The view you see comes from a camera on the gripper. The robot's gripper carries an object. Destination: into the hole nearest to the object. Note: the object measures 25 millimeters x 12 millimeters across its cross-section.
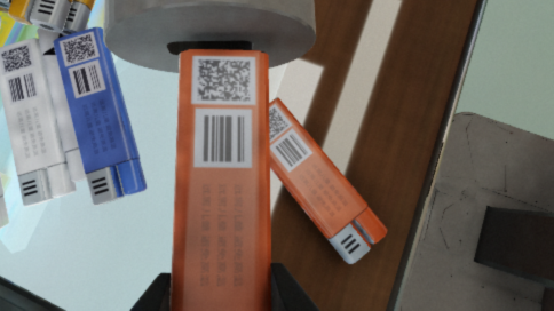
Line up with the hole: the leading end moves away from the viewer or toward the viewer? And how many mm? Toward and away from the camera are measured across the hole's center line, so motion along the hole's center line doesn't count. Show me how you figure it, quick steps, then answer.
Leading end at [223, 56], hole at [210, 48]
Gap along the axis ≈ 5.4 mm
Pushed straight in, it lands at [223, 38]
Its miss has a component of 9.6 px toward the viewer
Scale that way ≈ 1.12 px/mm
Offset = 9.6 / 1.12 = 8.6 mm
Answer: 8.6 mm away
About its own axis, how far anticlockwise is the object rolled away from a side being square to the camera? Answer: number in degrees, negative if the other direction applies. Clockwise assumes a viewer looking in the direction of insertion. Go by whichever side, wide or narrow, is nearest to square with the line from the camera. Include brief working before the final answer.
Across its leading end, its midline runs from [180, 55] to [267, 57]
Square to the camera, that would run from [180, 56] to [267, 57]
So it's rolled about 2° clockwise
Answer: -2
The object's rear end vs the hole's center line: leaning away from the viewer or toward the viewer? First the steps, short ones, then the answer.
If it were straight, the object would be seen about 72° from end-on
It's seen about 70° from end-on
Its rear end leans 72 - 70 = 2° toward the viewer, so its leading end points away from the viewer
Answer: toward
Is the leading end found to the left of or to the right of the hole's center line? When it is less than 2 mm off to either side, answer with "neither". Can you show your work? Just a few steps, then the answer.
Leading end at [223, 56], hole at [210, 48]
Gap along the axis ≈ 5.4 mm
Pushed straight in, it lands at [223, 38]
Its miss has a component of 13.2 px to the right
Scale that way ≈ 3.34 px/mm
Offset = 13.2 / 3.34 = 4.0 mm
Answer: right
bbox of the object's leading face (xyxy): [179, 48, 268, 64]
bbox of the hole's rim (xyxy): [164, 40, 254, 55]
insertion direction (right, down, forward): [-0.01, -0.98, 0.19]
